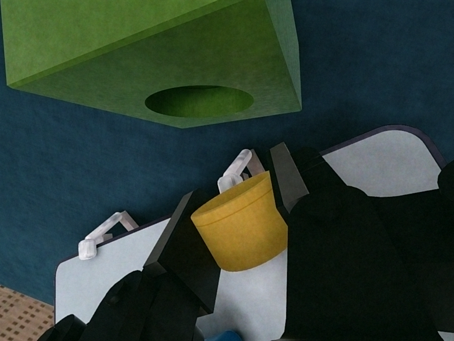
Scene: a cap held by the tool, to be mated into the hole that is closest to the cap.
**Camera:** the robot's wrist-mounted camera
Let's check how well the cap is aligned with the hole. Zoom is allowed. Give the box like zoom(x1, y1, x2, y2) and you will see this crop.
zoom(100, 20, 360, 280)
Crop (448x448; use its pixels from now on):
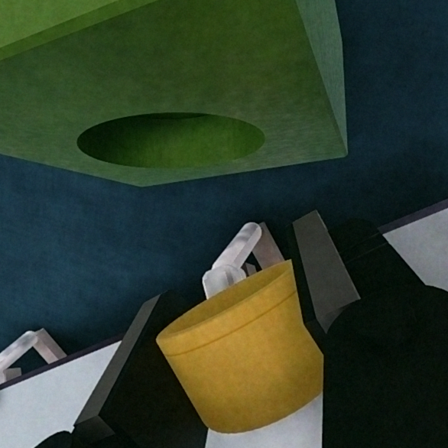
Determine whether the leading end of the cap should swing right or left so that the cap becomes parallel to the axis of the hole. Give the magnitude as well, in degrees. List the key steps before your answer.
Leading end at (227, 296)
10 mm back along its center line: (253, 342)
If it were straight, that would be at (230, 349)
The difference has a component of 22.7 px right
At about 5.28 px/mm, that's 22.7 / 5.28 = 4.3 mm
Its rear end leans asin(4.3 / 10) = 25° that way, so its leading end points left
Answer: 25° right
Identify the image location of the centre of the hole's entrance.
(173, 147)
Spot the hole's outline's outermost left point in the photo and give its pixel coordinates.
(81, 151)
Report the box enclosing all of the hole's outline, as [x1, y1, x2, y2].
[76, 112, 265, 168]
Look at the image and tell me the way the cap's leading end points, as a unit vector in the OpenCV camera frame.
[-0.48, -0.88, -0.02]
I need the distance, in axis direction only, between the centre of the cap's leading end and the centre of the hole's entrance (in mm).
28.3
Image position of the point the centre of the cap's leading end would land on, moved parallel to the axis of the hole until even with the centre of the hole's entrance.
(219, 145)
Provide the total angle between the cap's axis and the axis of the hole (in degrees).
26
